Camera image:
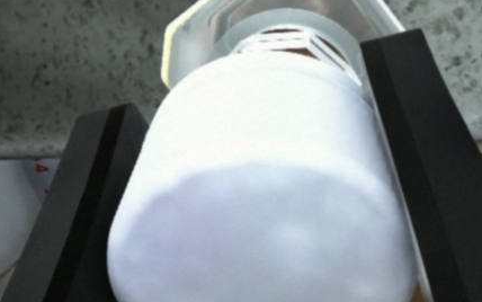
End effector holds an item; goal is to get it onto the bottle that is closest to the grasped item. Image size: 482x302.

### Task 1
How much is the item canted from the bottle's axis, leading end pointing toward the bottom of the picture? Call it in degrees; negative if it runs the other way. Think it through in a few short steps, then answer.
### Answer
Leading end at (268, 158)
20 mm back along its center line: (262, 266)
If it were straight, that would be at (250, 220)
The difference has a component of 48.0 px toward the bottom of the picture
At about 9.67 px/mm, that's 48.0 / 9.67 = 5.0 mm
Its rear end leans asin(5.0 / 20) = 14° that way, so its leading end points toward the top of the picture
=> -14
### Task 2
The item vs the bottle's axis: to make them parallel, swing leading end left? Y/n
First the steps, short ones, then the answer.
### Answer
Leading end at (268, 158)
20 mm back along its center line: (262, 266)
If it were straight, that would be at (250, 220)
The difference has a component of 10.7 px right
At about 10.27 px/mm, that's 10.7 / 10.27 = 1.0 mm
Its rear end leans asin(1.0 / 20) = 3° that way, so its leading end points left
=> No
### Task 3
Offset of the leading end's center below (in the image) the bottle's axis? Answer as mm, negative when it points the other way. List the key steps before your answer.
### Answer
Leading end at (268, 158), bottle at (279, 122)
Gap along the axis ≈ 9.0 mm
Pushed straight on, it lands at (273, 140)
Its miss has a component of 18.3 px toward the bottom of the picture
Scale that way ≈ 6.48 px/mm
Offset = 18.3 / 6.48 = 2.8 mm
=> +2.8
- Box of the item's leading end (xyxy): [149, 47, 389, 250]
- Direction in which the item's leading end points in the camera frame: [0.03, -0.40, 0.91]
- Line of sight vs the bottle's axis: 14°
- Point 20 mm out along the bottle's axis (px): (268, 163)
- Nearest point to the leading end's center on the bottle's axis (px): (275, 137)
